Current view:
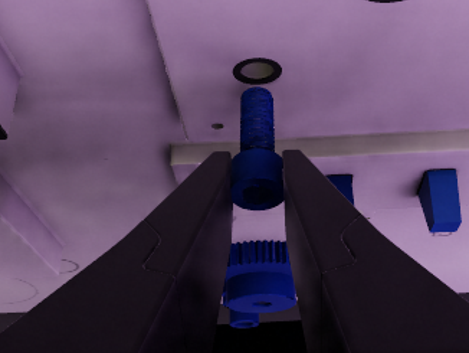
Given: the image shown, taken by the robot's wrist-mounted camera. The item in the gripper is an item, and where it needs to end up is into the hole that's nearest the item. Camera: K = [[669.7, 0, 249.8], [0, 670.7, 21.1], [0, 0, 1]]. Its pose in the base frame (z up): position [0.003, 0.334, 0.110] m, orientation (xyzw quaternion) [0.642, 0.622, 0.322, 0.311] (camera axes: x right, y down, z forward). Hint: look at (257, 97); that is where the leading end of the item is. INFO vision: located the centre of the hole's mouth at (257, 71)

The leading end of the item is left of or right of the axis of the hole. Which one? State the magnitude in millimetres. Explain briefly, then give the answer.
Leading end at (257, 97), hole at (257, 71)
Gap along the axis ≈ 9.9 mm
Pushed straight in, it lands at (255, 64)
Its miss has a component of 1.2 px left
Scale that way ≈ 3.84 px/mm
Offset = 1.2 / 3.84 = 0.3 mm
Answer: 0.3 mm left
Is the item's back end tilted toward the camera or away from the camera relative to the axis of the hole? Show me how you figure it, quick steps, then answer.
Leading end at (257, 97)
20 mm back along its center line: (257, 163)
If it were straight, that would be at (259, 172)
The difference has a component of 7.5 px toward the camera
At about 1.84 px/mm, that's 7.5 / 1.84 = 4.1 mm
Its back end leans asin(4.1 / 20) = 12° that way, so its leading end points away from the camera
Answer: Toward
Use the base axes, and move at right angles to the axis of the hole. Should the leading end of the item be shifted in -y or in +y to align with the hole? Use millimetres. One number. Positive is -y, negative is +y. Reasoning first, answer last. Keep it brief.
Move right ≈ 0.3 mm, along [-0.01, 1.00, 0.00]
Move away from the camera ≈ 3.5 mm, along [1.00, 0.01, 0.00]
y: 0.3 × 1.0 + 3.5 × 0.01 = 0.3 mm
Answer: -0.3
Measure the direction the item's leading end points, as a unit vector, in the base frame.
[0.20, 0.03, -0.98]
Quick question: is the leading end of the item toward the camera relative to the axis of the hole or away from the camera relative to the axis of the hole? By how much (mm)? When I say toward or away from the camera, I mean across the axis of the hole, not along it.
3.5 mm toward
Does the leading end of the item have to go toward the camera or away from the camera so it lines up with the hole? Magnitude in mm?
3.5 mm away
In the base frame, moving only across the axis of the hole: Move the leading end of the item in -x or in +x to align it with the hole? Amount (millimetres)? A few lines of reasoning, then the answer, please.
Move right ≈ 0.3 mm, along [-0.01, 1.00, 0.00]
Move away from the camera ≈ 3.5 mm, along [1.00, 0.01, 0.00]
x: 0.3 × -0.01 + 3.5 × 1.0 = 3.5 mm
Answer: 3.5 mm +x
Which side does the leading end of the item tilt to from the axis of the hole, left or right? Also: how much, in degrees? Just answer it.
1° right
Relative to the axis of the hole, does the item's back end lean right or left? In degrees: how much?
1° left
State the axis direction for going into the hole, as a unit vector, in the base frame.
[0.00, 0.00, -1.00]
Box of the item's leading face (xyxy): [240, 86, 273, 108]
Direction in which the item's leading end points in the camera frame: [0.00, -0.66, 0.75]
